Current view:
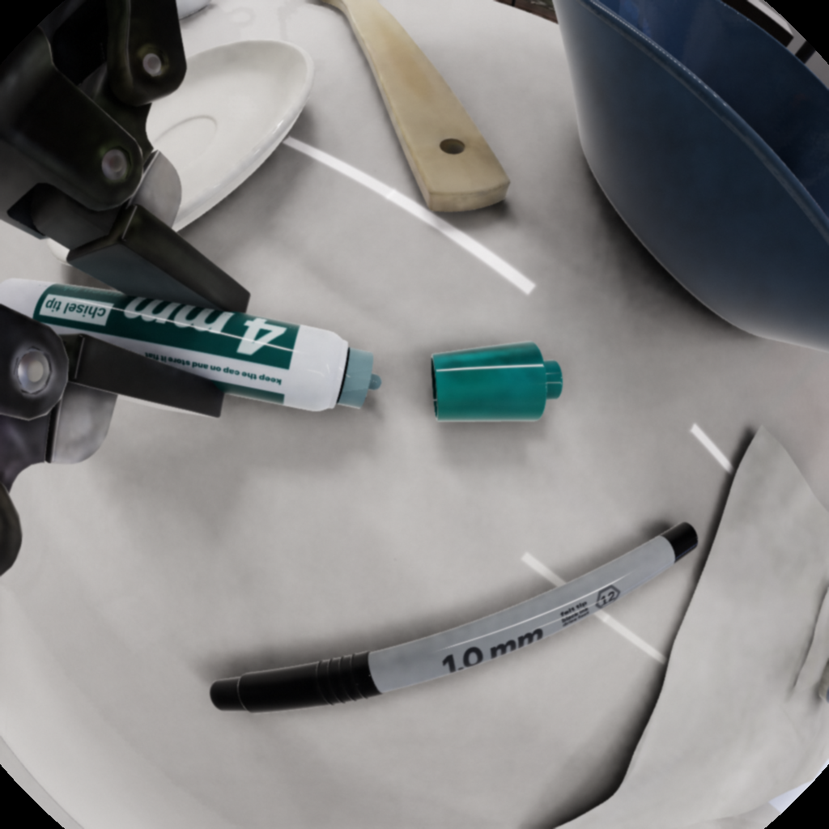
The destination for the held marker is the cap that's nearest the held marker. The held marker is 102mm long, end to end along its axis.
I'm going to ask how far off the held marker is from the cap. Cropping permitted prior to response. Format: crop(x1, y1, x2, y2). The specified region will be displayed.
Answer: crop(160, 180, 480, 500)
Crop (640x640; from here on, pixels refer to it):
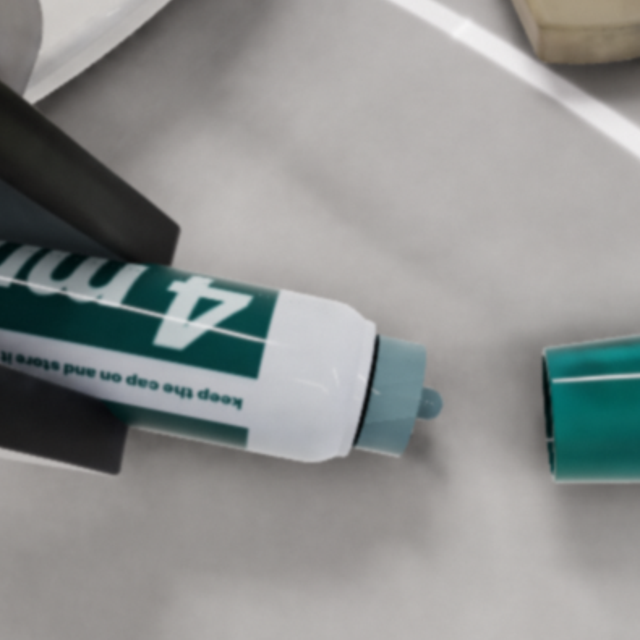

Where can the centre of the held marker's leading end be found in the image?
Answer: (442, 407)

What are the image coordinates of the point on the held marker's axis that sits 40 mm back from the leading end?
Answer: (86, 334)

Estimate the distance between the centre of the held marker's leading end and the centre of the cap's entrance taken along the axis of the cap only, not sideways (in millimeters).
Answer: 11.4 mm

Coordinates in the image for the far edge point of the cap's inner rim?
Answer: (544, 414)

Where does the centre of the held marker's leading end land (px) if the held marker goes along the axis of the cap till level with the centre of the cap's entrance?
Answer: (546, 399)

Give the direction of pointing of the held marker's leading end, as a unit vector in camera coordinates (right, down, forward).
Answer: [0.93, 0.19, 0.30]

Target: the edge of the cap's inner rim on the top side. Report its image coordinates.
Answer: (543, 353)

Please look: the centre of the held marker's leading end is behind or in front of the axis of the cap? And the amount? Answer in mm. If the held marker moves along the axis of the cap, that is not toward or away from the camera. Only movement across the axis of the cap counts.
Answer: Unclear from this view: probably between 2.0 mm in front and 11.0 mm behind. I'd look again from closer, or from another side.

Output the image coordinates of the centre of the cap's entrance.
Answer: (548, 415)

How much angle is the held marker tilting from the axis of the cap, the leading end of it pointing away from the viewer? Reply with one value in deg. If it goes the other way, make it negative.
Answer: 17

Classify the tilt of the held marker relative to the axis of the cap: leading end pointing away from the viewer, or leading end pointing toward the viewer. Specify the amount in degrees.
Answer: away, 17°
